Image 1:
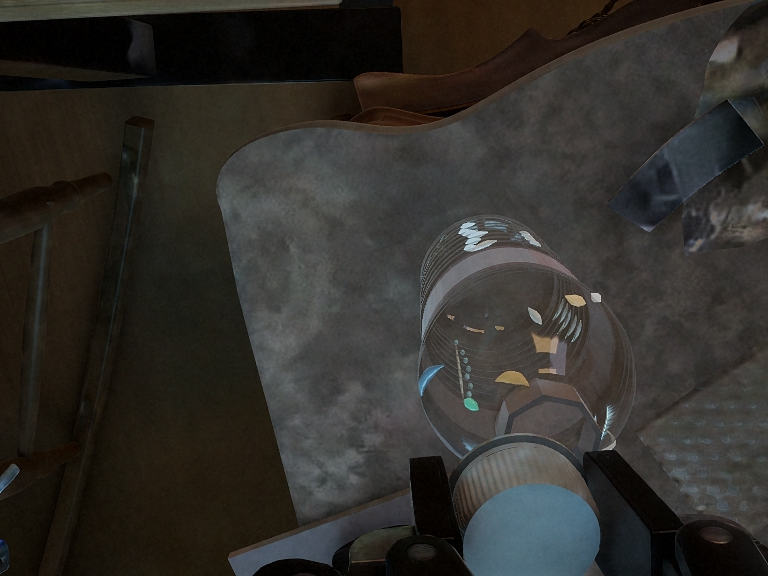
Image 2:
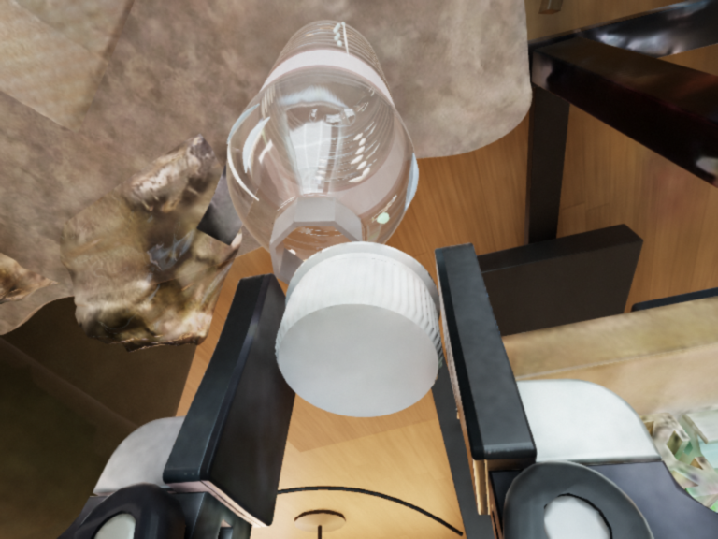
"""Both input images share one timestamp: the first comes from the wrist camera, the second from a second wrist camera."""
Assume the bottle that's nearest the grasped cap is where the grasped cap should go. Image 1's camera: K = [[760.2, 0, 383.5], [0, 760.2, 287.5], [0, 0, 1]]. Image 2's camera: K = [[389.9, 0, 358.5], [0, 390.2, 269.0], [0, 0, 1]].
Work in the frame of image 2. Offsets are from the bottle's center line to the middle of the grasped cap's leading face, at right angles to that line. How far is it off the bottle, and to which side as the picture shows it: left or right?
10.1 mm to the right
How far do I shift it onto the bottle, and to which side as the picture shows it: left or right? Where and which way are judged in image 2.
10.1 mm to the left
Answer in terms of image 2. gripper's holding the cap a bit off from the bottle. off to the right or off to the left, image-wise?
to the right
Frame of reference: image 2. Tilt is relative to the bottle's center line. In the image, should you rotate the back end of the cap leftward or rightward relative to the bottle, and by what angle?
Rightward, 6.1°
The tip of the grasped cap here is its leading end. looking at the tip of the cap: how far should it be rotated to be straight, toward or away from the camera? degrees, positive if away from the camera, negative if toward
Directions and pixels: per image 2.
-5.3°
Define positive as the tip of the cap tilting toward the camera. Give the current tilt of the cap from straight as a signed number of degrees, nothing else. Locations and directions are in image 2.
-5.3
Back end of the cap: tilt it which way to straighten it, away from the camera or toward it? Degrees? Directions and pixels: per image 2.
Away from the camera, 5.3°
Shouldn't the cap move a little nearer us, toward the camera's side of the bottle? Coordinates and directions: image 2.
No
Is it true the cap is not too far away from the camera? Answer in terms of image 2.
Yes
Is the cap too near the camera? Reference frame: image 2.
Yes
